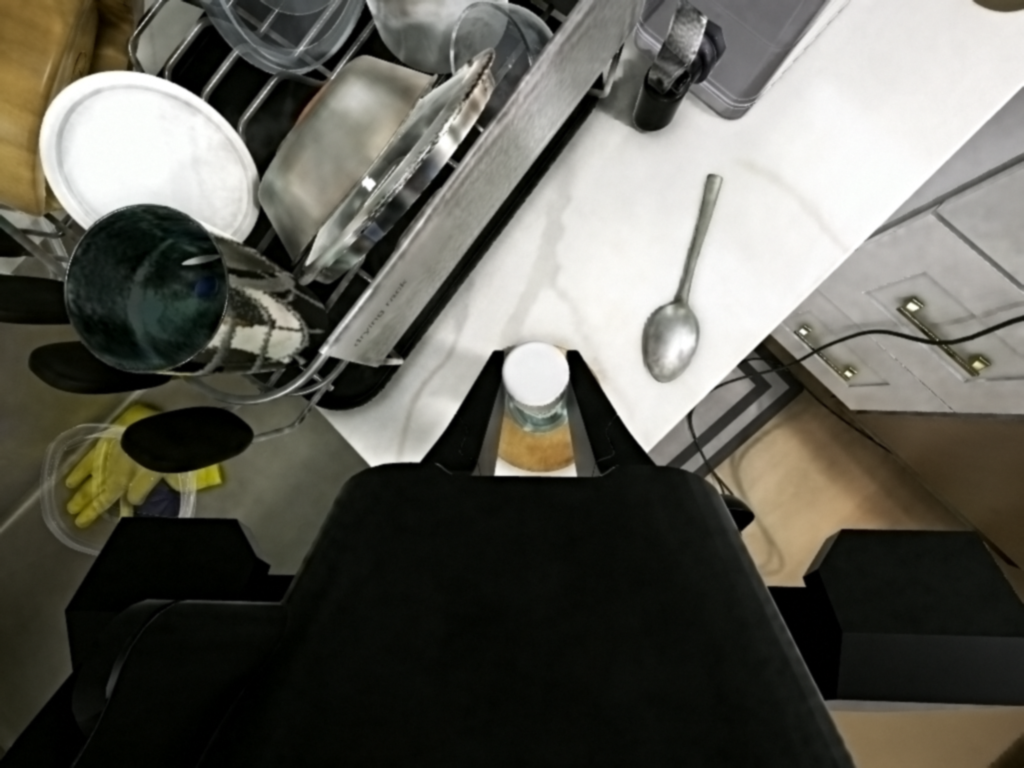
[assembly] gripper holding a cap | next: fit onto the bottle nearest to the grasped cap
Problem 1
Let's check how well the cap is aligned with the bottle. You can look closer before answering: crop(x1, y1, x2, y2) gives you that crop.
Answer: crop(470, 330, 580, 440)
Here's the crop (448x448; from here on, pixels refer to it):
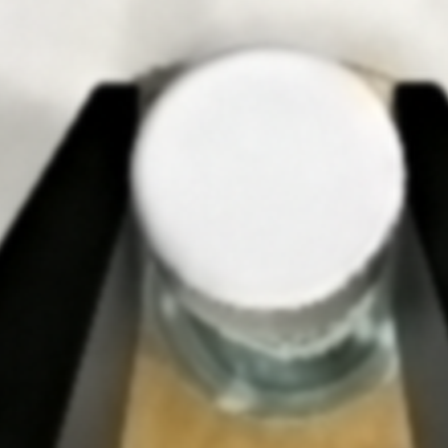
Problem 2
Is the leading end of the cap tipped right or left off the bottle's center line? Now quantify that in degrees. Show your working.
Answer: Leading end at [269, 217]
20 mm back along its center line: [266, 176]
If it were straight, that would be at [265, 206]
The difference has a component of 1.2 px right
At about 12.27 px/mm, that's 1.2 / 12.27 = 0.1 mm
Its top leans asin(0.1 / 20) = 0° that way
So: 0°
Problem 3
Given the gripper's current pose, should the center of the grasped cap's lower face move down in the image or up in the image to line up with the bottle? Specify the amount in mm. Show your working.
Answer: Leading end at [269, 217], bottle at [283, 272]
Gap along the axis ≈ 19.4 mm
Pushed straight on, it lands at [272, 225]
Its miss has a component of 47.1 px up in the image
Scale that way ≈ 9.62 px/mm
Offset = 47.1 / 9.62 = 4.9 mm
So: 4.9 mm down
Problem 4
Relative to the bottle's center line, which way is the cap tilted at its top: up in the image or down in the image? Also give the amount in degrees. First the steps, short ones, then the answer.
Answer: Leading end at [269, 217]
20 mm back along its center line: [266, 176]
If it were straight, that would be at [265, 206]
The difference has a component of 30.4 px up in the image
At about 12.23 px/mm, that's 30.4 / 12.23 = 2.5 mm
Its top leans asin(2.5 / 20) = 7° that way, so its leading end points down in the image
So: 7° up
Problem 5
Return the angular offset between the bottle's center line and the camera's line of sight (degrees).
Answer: 1
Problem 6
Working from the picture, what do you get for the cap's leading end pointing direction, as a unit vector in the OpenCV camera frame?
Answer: [0.07, 0.17, 0.98]
